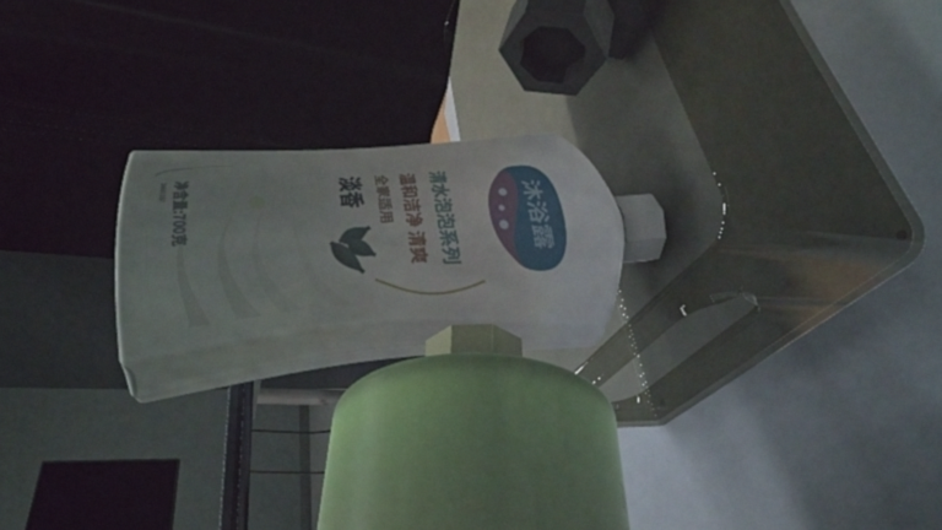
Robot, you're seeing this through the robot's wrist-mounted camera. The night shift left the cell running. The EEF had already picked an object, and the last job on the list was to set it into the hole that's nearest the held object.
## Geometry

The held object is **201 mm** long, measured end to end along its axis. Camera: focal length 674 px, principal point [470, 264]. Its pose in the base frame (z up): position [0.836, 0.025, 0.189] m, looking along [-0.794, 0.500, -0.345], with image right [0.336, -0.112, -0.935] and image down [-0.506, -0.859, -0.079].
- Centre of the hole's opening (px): [551, 55]
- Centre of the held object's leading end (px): [474, 349]
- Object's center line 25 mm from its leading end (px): [474, 426]
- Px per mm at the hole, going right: 2.2
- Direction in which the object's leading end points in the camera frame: [0.01, -0.79, 0.61]
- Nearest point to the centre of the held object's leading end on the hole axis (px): [476, 362]
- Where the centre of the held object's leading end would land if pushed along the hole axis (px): [551, 41]
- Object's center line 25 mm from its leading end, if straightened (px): [455, 425]

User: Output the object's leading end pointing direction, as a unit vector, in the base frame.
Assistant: [-0.08, 0.98, -0.15]

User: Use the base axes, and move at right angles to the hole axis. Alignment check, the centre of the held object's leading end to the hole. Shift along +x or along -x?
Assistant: -x

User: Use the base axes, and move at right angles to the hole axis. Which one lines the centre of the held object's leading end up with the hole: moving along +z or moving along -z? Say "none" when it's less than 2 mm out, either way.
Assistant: -z

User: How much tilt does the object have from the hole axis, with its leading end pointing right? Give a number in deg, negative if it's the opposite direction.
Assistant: -12

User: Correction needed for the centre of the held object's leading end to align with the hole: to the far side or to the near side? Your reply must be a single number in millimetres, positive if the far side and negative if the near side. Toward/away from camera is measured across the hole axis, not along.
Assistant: 7.5

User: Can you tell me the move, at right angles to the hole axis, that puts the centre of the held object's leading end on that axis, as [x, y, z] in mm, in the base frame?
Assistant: [-7.0, -1.1, -3.0]
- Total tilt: 12 degrees
